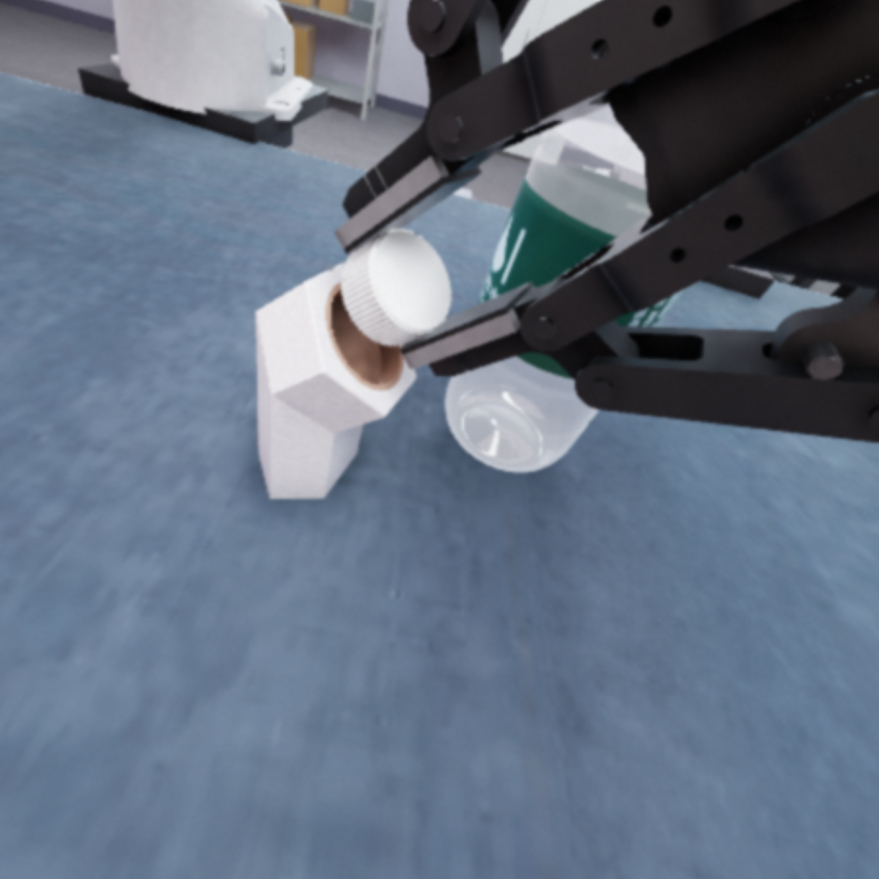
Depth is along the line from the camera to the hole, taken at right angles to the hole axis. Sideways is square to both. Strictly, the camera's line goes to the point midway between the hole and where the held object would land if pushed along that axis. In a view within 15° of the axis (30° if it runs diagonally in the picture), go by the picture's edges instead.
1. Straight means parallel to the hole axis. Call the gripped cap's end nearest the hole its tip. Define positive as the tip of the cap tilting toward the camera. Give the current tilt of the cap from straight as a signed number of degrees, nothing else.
-16
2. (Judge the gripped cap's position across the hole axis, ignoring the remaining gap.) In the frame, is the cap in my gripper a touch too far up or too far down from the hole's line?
up
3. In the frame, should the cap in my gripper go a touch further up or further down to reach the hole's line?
down
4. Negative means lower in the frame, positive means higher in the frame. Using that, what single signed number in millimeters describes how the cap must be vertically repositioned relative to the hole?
-9 mm
